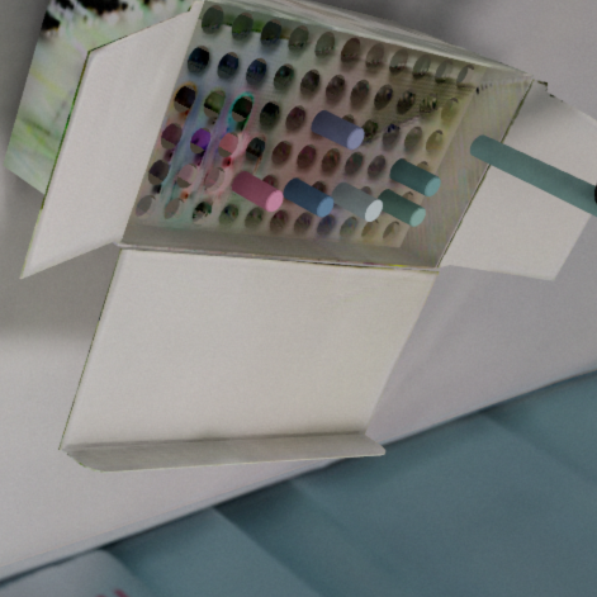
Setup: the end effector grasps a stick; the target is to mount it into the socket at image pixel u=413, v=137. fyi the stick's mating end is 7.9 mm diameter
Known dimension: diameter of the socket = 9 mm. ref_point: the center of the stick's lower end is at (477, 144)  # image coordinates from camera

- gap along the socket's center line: 26 mm
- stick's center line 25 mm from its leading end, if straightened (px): (530, 169)
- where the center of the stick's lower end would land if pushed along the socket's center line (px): (426, 121)

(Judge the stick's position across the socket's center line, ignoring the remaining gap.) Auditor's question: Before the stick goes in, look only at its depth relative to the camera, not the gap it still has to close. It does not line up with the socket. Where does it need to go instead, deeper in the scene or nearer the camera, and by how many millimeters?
Nearer the camera, 2 mm

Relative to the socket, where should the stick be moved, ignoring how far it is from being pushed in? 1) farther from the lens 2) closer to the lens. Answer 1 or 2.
2

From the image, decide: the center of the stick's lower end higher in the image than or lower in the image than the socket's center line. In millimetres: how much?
7 mm higher

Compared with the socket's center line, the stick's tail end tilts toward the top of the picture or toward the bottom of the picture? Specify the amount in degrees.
1° down
